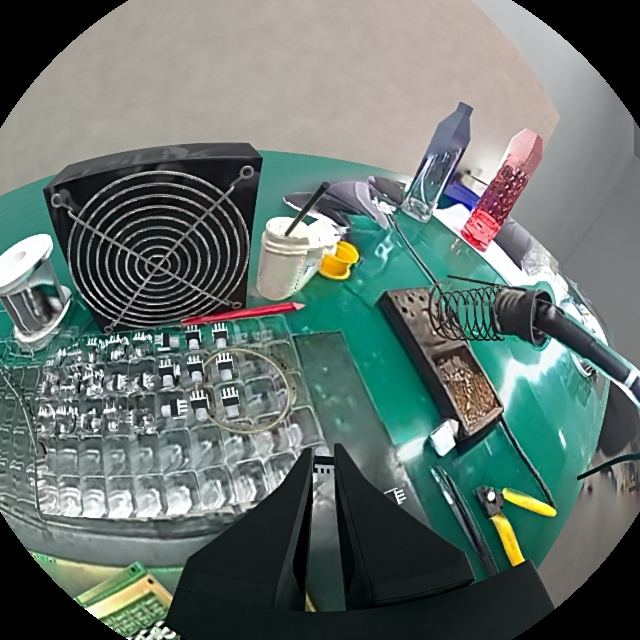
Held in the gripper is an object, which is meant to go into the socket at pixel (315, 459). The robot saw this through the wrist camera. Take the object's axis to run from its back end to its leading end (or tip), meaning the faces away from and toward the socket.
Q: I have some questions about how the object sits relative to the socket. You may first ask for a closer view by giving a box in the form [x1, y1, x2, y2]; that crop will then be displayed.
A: [250, 410, 390, 550]
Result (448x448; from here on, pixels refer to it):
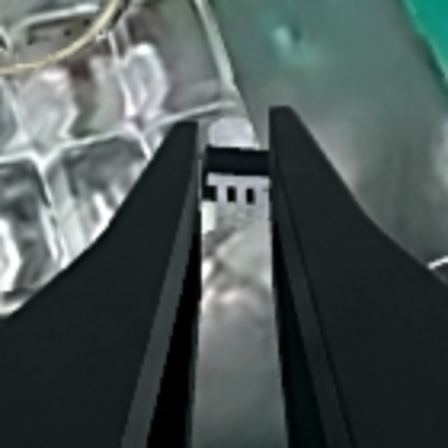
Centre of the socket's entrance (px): (208, 159)
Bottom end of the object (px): (225, 188)
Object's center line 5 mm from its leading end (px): (232, 175)
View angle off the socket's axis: 17°
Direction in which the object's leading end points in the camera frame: [-0.22, 0.82, 0.53]
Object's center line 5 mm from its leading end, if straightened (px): (234, 184)
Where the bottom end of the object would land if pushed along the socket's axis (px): (186, 206)

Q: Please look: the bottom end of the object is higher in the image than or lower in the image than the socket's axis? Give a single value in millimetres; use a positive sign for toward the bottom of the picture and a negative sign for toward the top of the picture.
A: +9

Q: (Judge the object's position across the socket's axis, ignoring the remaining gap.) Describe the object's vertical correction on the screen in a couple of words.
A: Move it up

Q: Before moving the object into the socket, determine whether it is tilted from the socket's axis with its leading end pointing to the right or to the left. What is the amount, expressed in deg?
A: Right, 1°

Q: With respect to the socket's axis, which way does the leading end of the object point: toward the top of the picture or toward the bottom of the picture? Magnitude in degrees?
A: Down, 16°

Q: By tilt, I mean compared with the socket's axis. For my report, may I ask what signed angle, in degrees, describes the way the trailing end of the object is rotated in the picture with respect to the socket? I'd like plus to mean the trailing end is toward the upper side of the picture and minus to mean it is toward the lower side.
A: +16°
